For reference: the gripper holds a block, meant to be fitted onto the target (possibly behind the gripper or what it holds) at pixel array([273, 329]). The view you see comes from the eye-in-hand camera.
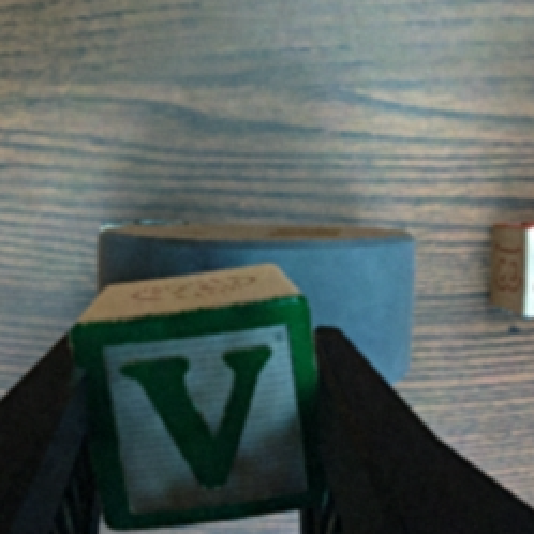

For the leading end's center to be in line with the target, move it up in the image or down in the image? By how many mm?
2 mm up
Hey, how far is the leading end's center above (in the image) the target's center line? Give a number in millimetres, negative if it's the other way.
-2
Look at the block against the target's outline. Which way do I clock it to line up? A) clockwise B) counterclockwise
A
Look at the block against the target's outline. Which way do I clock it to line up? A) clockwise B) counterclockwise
A
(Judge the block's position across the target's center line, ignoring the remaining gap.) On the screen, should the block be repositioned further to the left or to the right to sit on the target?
It should be repositioned further to the right.
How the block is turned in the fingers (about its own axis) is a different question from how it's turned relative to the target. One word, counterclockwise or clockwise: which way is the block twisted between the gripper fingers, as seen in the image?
counterclockwise
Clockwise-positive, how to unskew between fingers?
+8°
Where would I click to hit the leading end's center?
x=201, y=359
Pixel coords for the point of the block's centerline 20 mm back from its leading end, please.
x=202, y=398
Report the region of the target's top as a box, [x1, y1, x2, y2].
[224, 243, 321, 411]
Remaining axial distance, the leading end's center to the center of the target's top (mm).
Hard to tell when looking along the axis: about 8 to 22 mm. A look from the side would settle it.
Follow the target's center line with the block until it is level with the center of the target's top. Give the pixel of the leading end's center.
x=201, y=343
